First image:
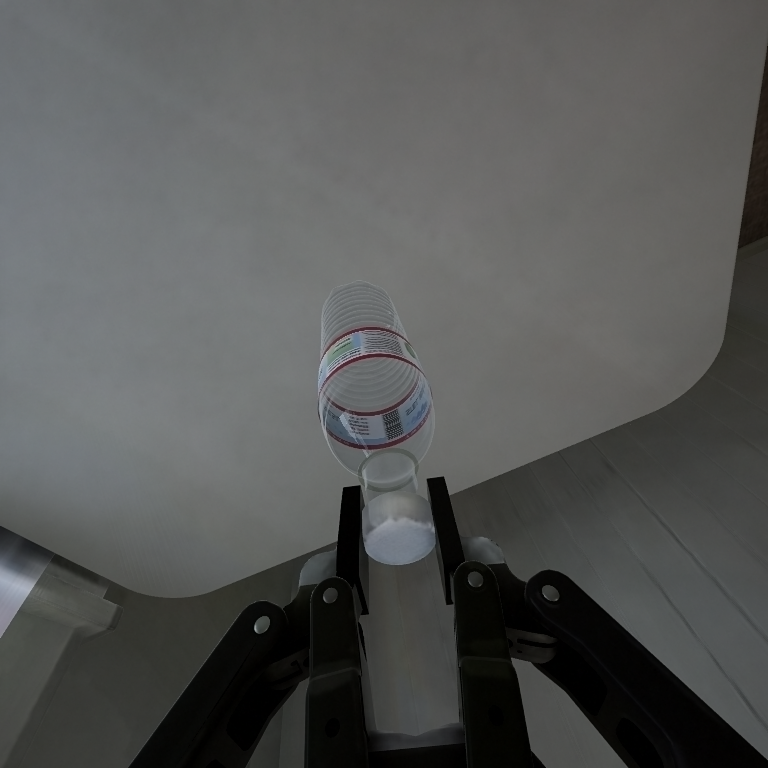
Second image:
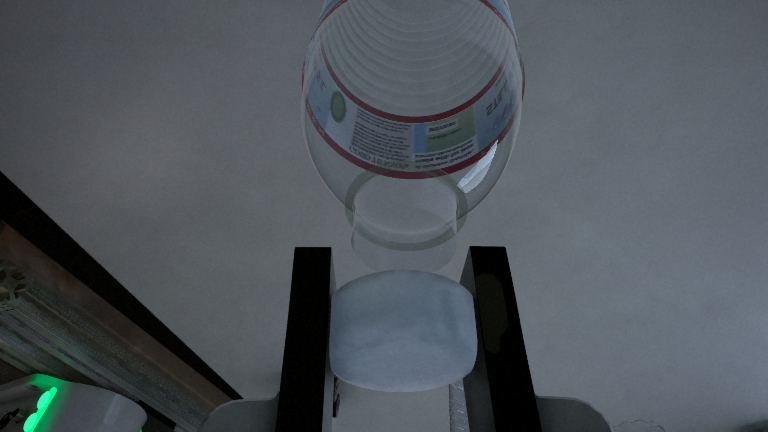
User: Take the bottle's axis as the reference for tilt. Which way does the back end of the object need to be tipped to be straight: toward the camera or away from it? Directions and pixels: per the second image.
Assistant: The back end needs to be tipped toward the camera.
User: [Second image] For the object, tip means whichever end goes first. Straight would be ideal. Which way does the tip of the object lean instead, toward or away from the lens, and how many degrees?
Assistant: Toward the lens, 5°
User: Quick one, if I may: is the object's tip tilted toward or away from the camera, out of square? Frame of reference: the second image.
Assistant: Toward
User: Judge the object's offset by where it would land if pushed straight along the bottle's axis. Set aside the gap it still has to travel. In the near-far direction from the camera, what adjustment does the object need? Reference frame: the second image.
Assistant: Move it nearer the camera.
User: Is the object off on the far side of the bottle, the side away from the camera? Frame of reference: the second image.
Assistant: Yes
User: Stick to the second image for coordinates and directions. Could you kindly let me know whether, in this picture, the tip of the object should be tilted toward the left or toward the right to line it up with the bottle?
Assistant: The tip should be tilted toward the right.
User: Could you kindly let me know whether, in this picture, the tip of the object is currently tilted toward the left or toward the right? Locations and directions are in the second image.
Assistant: The tip is tilted toward the left.
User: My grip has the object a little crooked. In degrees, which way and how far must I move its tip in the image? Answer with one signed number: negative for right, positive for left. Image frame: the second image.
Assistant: -4°
